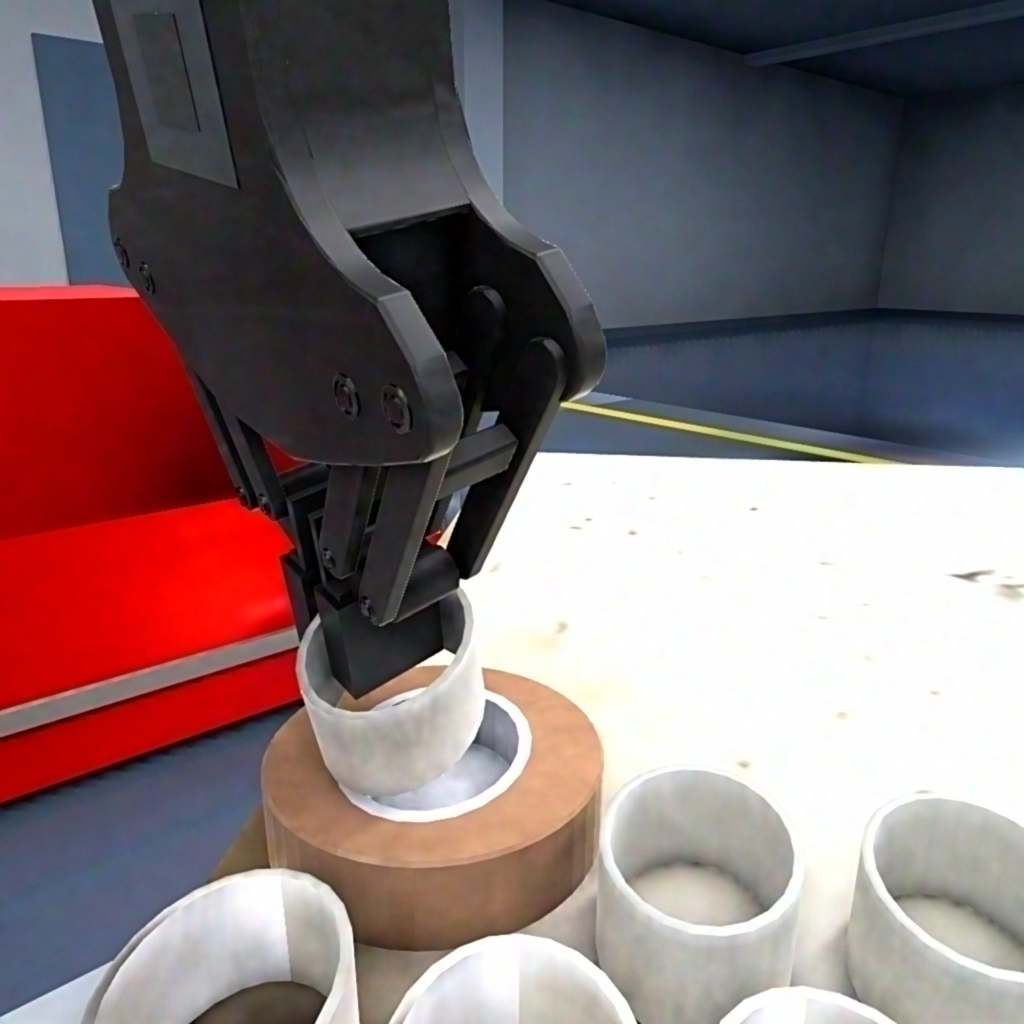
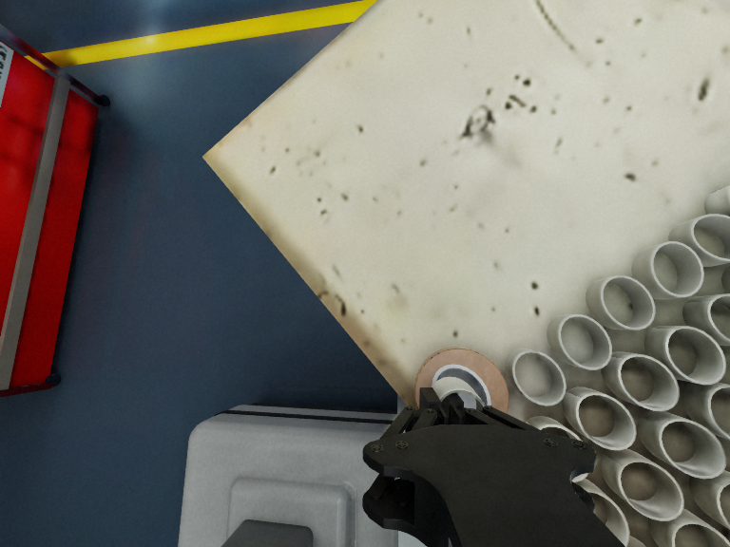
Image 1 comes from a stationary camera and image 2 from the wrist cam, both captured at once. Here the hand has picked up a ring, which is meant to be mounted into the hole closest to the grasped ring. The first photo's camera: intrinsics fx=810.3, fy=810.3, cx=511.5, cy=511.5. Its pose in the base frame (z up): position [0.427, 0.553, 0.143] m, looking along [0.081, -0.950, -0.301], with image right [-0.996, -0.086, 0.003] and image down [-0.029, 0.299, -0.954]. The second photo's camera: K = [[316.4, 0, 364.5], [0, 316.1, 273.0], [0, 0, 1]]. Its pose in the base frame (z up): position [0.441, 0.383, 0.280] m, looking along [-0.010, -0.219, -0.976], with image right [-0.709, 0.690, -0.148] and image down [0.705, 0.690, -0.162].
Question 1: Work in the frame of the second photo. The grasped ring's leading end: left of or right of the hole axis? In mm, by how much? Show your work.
Leading end at (454, 401), hole at (461, 395)
Gap along the axis ≈ 5.1 mm
Pushed straight in, it lands at (453, 399)
Its miss has a component of 8.1 px left
Scale that way ≈ 1.63 px/mm
Offset = 8.1 / 1.63 = 5.0 mm
Answer: Left, 5.0 mm
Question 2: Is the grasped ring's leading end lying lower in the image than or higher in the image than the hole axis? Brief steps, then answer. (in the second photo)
Leading end at (454, 401), hole at (461, 395)
Gap along the axis ≈ 5.1 mm
Pushed straight in, it lands at (453, 399)
Its miss has a component of 4.7 px down in the image
Scale that way ≈ 1.66 px/mm
Offset = 4.7 / 1.66 = 2.8 mm
Answer: Lower
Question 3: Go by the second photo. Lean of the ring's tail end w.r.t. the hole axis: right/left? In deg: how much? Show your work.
Leading end at (454, 401)
10 mm back along its center line: (459, 409)
If it were straight, that would be at (456, 405)
The difference has a component of 2.9 px right
At about 1.76 px/mm, that's 2.9 / 1.76 = 1.6 mm
Its tail end leans asin(1.6 / 10) = 9° that way, so its leading end points left
Answer: Right, 9 degrees
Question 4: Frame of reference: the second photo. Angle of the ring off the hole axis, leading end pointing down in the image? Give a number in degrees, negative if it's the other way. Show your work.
Leading end at (454, 401)
10 mm back along its center line: (459, 409)
If it were straight, that would be at (456, 405)
The difference has a component of 4.6 px down in the image
At about 1.81 px/mm, that's 4.6 / 1.81 = 2.5 mm
Its tail end leans asin(2.5 / 10) = 14° that way, so its leading end points up in the image
Answer: -14
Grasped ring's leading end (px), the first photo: (404, 712)
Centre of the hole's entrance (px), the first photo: (435, 744)
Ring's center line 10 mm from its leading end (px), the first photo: (394, 670)
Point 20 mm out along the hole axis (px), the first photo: (432, 638)
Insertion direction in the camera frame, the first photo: [0.00, 0.95, 0.30]
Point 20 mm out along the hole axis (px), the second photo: (466, 402)
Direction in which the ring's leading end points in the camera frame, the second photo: [-0.02, -0.09, 1.00]
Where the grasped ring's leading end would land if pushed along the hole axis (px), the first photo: (405, 737)
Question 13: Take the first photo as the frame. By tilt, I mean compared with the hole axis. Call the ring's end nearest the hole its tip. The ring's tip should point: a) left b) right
a
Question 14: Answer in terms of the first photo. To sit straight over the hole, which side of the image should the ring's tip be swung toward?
Left
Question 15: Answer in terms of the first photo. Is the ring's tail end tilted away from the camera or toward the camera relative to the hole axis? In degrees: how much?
Toward, 16 degrees
